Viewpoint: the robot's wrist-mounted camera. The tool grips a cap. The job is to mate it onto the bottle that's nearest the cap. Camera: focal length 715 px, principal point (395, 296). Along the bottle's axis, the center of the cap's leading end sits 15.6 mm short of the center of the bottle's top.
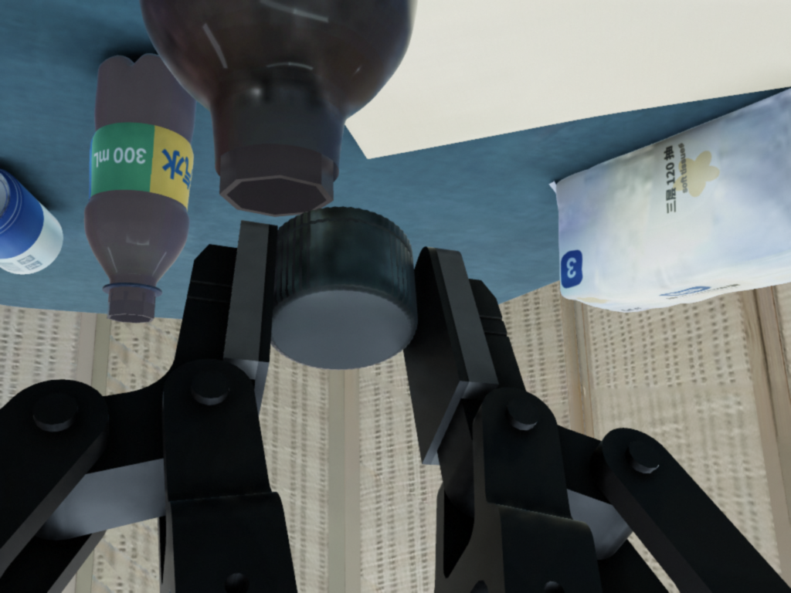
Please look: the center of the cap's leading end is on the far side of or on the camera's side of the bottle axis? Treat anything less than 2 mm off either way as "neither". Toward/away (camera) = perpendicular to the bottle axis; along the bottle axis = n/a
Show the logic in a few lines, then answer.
Leading end at (339, 257), bottle at (276, 197)
Gap along the axis ≈ 15.6 mm
Pushed straight on, it lands at (340, 186)
Its miss has a component of 13.4 px towards the camera
Scale that way ≈ 1.77 px/mm
Offset = 13.4 / 1.77 = 7.6 mm
Final answer: camera's side
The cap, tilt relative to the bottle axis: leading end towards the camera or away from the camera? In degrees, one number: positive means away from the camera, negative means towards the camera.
24
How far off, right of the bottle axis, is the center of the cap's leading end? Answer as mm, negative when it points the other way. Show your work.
Leading end at (339, 257), bottle at (276, 197)
Gap along the axis ≈ 15.6 mm
Pushed straight on, it lands at (340, 186)
Its miss has a component of 63.4 px right
Scale that way ≈ 4.69 px/mm
Offset = 63.4 / 4.69 = 13.5 mm
Final answer: 13.5
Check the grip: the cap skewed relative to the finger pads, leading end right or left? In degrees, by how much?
left, 1 degree
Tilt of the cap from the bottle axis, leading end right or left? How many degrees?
0 degrees
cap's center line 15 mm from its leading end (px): (340, 316)
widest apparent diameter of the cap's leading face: 146 px
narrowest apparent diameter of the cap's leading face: 95 px
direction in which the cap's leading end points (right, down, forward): [-0.06, -0.79, 0.61]
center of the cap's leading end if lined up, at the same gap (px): (274, 266)
